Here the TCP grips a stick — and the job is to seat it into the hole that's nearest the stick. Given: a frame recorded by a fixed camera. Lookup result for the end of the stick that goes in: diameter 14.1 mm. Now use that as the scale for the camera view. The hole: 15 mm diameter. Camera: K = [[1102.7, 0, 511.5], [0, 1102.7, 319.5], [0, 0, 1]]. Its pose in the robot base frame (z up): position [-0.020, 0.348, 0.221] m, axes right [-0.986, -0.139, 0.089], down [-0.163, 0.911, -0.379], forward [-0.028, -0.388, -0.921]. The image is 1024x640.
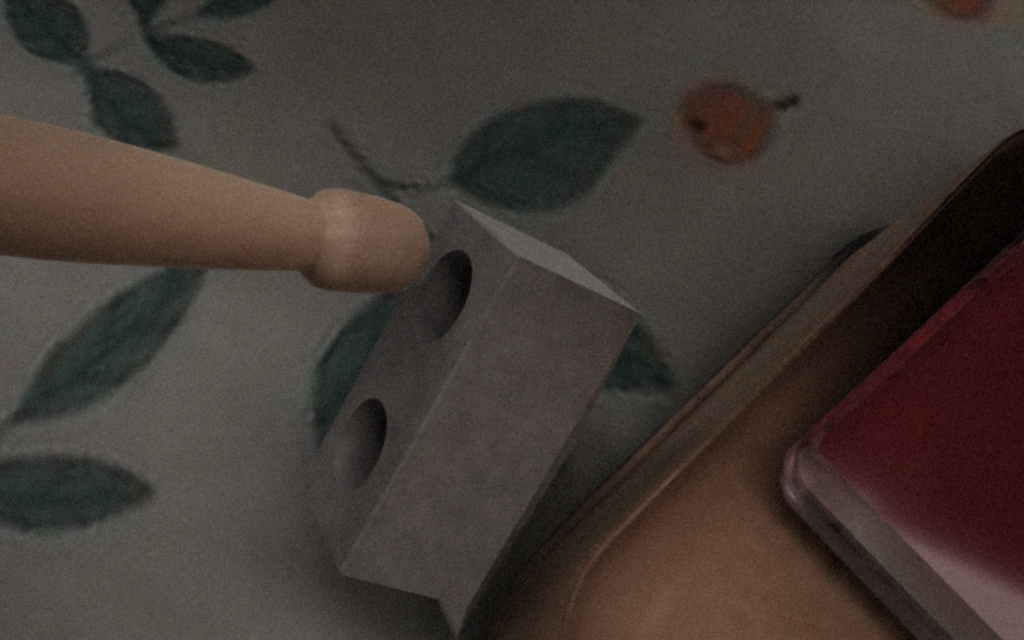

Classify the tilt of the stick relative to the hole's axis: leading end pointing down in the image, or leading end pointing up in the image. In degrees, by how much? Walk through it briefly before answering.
Leading end at [424, 253]
30 mm back along its center line: [236, 222]
If it were straight, that would be at [235, 168]
The difference has a component of 48.5 px down in the image
At about 7.74 px/mm, that's 48.5 / 7.74 = 6.3 mm
Its tail end leans asin(6.3 / 30) = 12° that way, so its leading end points up in the image
Final answer: up, 12°

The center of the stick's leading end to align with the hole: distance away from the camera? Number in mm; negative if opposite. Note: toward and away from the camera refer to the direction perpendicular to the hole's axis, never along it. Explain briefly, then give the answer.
Leading end at [424, 253], hole at [441, 296]
Gap along the axis ≈ 5.6 mm
Pushed straight in, it lands at [455, 267]
Its miss has a component of 1.2 px toward the camera
Scale that way ≈ 3.1 px/mm
Offset = 1.2 / 3.1 = 0.4 mm
Final answer: 0.4

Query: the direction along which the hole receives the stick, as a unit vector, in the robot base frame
[-0.85, 0.00, -0.53]

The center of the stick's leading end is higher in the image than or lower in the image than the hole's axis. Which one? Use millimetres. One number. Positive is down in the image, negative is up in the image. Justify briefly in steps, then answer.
Leading end at [424, 253], hole at [441, 296]
Gap along the axis ≈ 5.6 mm
Pushed straight in, it lands at [455, 267]
Its miss has a component of 32.1 px up in the image
Scale that way ≈ 6.76 px/mm
Offset = 32.1 / 6.76 = 4.7 mm
Final answer: -4.7

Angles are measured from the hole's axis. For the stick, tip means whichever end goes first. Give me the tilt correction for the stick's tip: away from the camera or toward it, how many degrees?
Toward the camera, 12°

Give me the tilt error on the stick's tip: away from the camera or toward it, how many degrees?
Away from the camera, 12°

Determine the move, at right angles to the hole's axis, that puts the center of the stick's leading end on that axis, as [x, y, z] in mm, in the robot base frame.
[1.4, 4.0, -2.2]

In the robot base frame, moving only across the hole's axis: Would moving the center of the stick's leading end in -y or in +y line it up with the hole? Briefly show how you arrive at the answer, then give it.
Move down in the image ≈ 4.7 mm, along [0.25, 0.89, -0.39]
Move away from the camera ≈ 0.4 mm, along [0.47, -0.46, -0.75]
y: 4.7 × 0.89 + 0.4 × -0.46 = 4.0 mm
Final answer: +y
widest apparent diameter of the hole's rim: 100 px
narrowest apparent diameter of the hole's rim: 46 px
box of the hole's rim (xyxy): [413, 250, 472, 343]
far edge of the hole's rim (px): [421, 286]
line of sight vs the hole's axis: 63°
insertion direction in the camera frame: [0.79, 0.34, 0.52]
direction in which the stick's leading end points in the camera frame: [0.74, 0.09, 0.66]
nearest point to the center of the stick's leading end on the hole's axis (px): [410, 282]
